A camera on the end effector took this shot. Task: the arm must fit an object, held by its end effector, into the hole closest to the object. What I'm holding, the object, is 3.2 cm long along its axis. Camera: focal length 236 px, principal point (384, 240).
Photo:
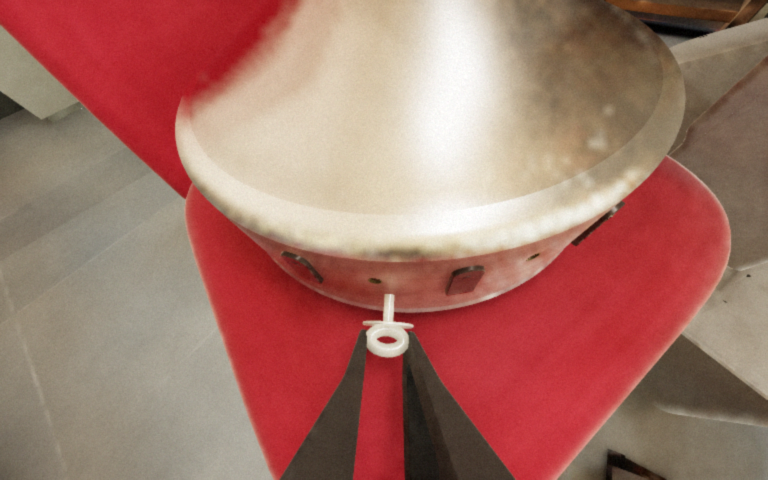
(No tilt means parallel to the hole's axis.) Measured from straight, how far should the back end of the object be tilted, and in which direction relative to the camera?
6°, toward the camera
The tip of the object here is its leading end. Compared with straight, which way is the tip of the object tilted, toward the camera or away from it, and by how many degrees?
Toward the camera, 6°
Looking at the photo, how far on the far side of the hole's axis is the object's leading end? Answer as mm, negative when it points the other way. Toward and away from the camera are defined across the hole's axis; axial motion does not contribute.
+9
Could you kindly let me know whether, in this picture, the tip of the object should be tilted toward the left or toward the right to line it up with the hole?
The tip should be tilted toward the right.
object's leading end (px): (389, 294)
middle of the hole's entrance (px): (375, 281)
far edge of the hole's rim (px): (374, 283)
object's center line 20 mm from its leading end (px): (387, 332)
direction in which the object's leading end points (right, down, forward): [0.06, -0.91, 0.40]
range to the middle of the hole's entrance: 12.9 cm
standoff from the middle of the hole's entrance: 4 mm
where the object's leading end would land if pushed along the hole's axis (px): (390, 288)
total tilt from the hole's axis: 7°
